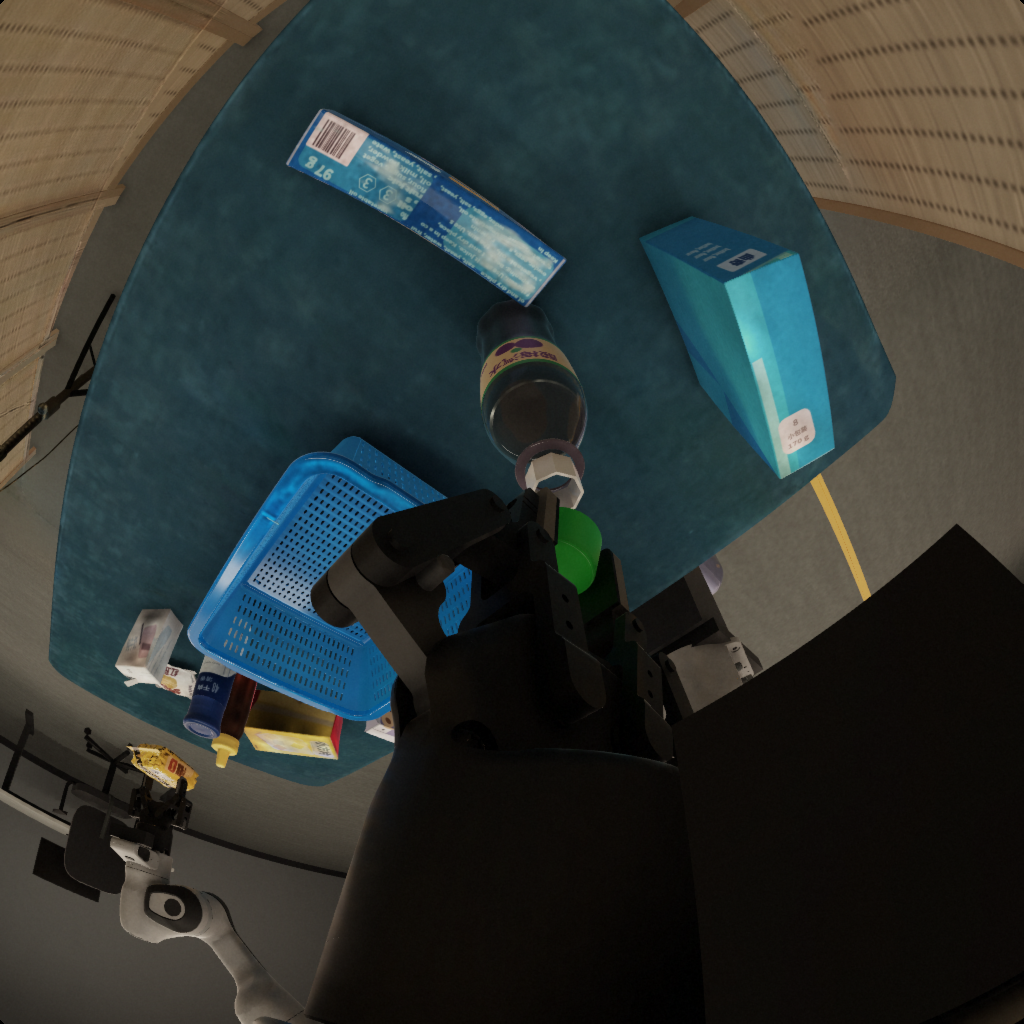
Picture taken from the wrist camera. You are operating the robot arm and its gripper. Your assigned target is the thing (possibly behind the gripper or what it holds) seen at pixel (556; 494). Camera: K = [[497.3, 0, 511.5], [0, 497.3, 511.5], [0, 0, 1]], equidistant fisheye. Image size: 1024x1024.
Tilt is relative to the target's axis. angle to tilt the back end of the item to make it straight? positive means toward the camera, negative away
-8°

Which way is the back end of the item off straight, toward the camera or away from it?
Toward the camera, by 8°.

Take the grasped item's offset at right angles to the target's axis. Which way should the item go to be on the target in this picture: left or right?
right

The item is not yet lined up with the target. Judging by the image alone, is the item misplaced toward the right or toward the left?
Toward the left

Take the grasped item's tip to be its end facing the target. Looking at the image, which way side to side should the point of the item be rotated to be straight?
Left

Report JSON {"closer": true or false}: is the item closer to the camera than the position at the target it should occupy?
{"closer": true}

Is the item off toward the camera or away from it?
toward

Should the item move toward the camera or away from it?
away
